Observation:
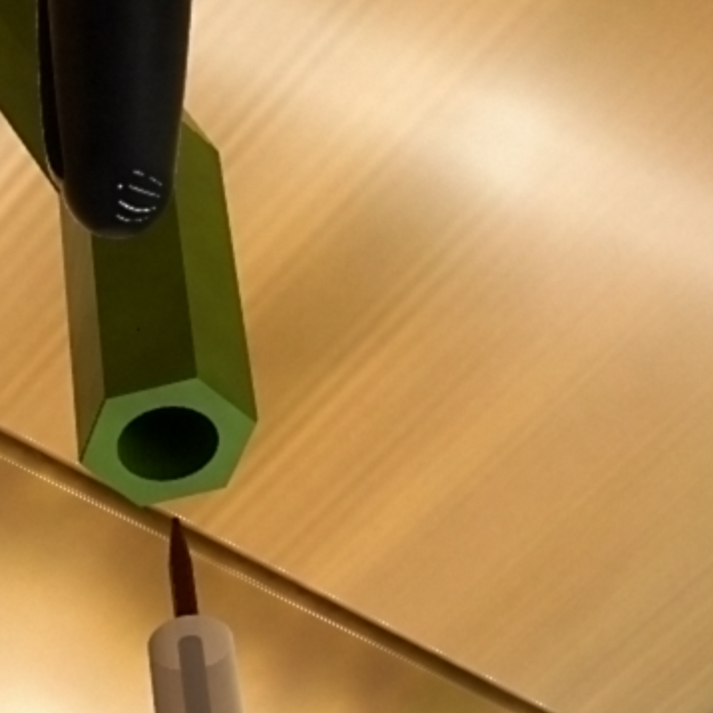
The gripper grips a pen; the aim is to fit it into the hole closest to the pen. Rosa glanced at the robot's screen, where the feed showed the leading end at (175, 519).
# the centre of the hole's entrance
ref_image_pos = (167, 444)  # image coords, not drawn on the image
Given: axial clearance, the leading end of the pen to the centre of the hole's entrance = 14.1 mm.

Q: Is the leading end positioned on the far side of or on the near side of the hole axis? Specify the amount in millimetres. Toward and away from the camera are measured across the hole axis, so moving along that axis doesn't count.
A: Near side, 3.4 mm

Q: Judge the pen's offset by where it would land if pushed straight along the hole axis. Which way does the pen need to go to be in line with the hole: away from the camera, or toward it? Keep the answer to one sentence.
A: It needs to go away from the camera.

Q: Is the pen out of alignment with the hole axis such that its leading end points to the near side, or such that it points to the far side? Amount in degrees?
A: Near side, 1°

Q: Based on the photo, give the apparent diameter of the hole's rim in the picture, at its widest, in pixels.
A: 103 px

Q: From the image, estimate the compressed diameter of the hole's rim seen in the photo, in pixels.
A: 74 px

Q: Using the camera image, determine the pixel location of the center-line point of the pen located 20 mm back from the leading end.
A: (193, 675)

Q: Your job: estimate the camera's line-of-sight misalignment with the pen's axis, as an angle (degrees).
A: 47°

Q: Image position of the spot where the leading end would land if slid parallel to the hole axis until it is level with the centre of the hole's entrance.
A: (164, 420)

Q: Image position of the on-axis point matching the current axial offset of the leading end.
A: (178, 543)

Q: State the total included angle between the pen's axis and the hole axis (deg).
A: 1°
